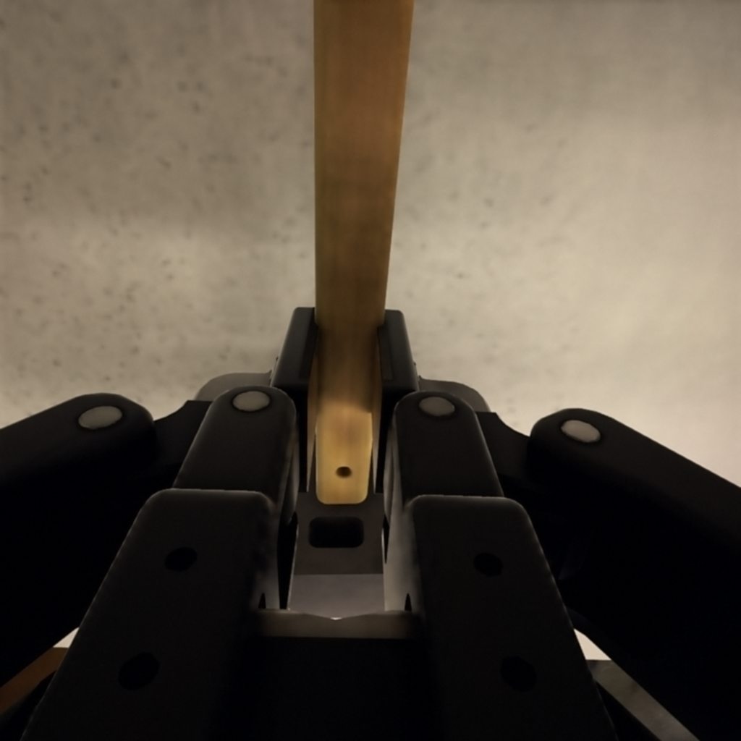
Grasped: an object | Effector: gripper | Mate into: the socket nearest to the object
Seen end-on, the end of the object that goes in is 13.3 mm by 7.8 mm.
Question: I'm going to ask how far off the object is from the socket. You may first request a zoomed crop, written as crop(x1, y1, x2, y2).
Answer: crop(230, 320, 510, 600)
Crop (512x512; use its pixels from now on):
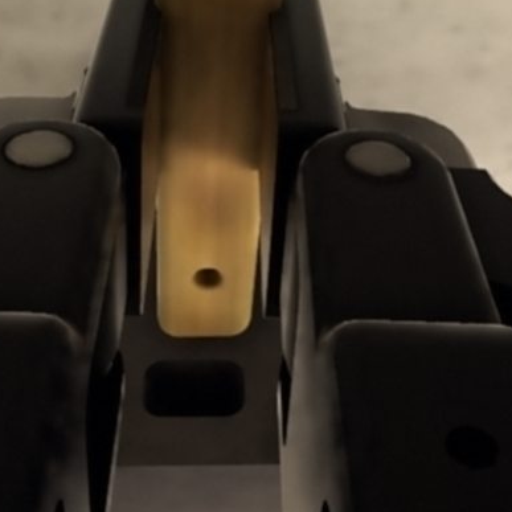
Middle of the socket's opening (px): (194, 387)
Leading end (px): (203, 322)
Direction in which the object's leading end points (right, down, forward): [-0.06, 0.82, 0.57]
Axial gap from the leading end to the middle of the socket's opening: 5.9 mm
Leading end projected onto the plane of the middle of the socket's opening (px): (203, 345)
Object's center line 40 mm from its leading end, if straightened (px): (206, 117)
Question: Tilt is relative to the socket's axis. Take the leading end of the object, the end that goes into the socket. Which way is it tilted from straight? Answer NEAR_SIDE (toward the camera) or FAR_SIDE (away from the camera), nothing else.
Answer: NEAR_SIDE
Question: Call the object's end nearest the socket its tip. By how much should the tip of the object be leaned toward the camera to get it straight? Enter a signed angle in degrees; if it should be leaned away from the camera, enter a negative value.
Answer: -6°
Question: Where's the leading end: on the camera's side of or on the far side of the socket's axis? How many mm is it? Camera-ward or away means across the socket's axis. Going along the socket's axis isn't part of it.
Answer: Far side, 7.0 mm
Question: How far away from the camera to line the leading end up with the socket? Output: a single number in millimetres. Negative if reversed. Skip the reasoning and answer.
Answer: -7.0
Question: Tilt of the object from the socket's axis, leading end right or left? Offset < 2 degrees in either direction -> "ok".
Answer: ok
